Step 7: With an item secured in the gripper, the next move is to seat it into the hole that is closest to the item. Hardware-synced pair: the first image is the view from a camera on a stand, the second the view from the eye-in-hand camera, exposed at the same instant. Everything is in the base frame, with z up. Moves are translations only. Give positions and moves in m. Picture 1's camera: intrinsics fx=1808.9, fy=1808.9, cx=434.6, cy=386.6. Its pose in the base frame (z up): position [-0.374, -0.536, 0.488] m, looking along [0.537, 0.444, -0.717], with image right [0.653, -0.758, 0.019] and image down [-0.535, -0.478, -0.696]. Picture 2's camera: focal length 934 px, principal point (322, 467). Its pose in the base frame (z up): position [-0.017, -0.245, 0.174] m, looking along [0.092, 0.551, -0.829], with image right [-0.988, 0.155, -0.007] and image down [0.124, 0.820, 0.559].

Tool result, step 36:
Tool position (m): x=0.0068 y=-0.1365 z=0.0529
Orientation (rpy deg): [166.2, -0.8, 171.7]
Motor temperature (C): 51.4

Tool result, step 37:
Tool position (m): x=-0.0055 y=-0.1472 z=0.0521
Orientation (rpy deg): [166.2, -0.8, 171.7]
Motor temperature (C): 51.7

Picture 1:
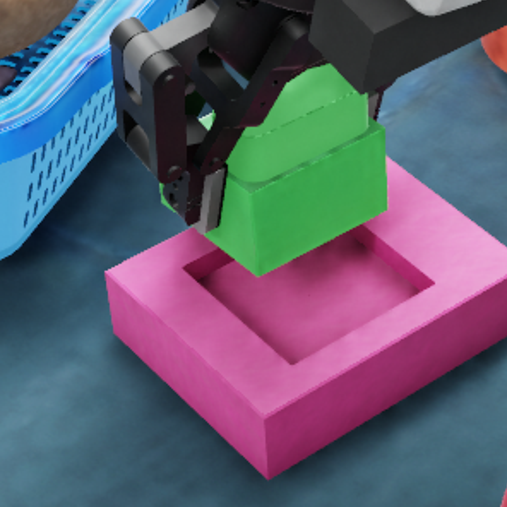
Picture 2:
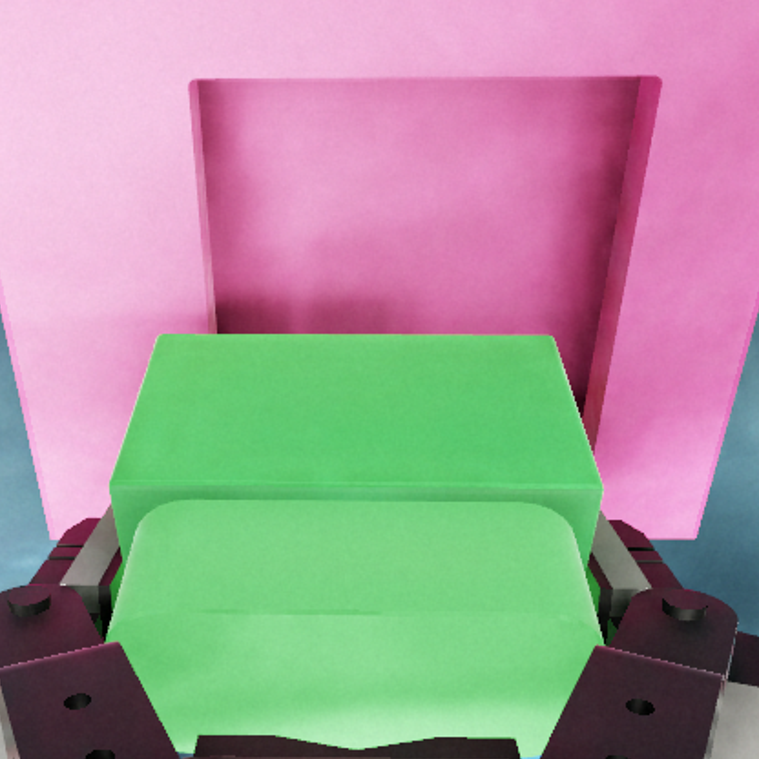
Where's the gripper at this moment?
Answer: x=-0.0055 y=-0.1472 z=0.0521
